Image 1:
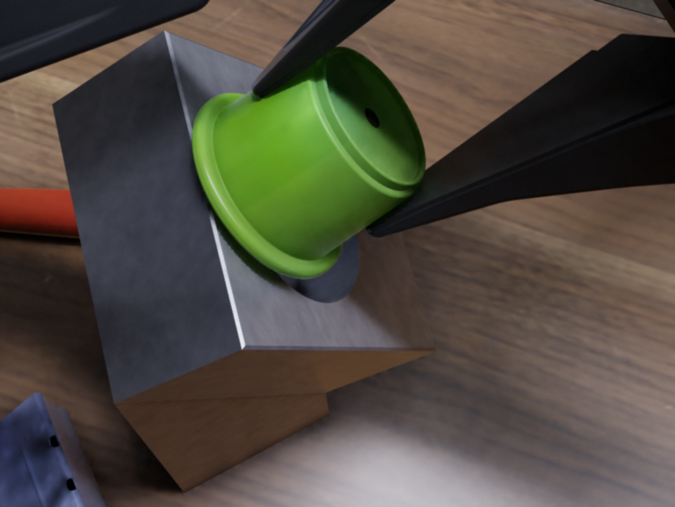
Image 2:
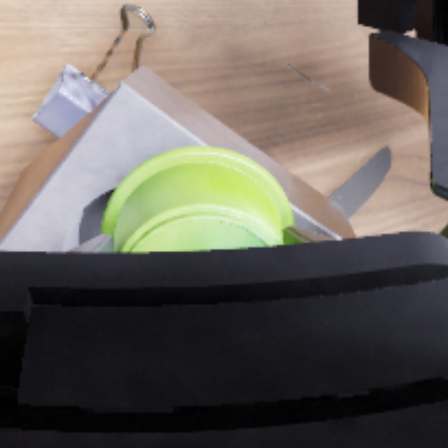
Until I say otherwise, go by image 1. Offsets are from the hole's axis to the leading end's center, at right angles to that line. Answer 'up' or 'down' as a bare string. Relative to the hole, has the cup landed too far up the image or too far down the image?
up
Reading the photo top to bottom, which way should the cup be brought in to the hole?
Toward the bottom
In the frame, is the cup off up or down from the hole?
up
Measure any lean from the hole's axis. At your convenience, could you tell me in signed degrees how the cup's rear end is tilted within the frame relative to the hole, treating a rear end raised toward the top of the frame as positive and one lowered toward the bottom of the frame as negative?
+5°
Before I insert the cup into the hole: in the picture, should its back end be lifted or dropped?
Dropped
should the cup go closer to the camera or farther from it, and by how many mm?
farther from the camera, 14 mm
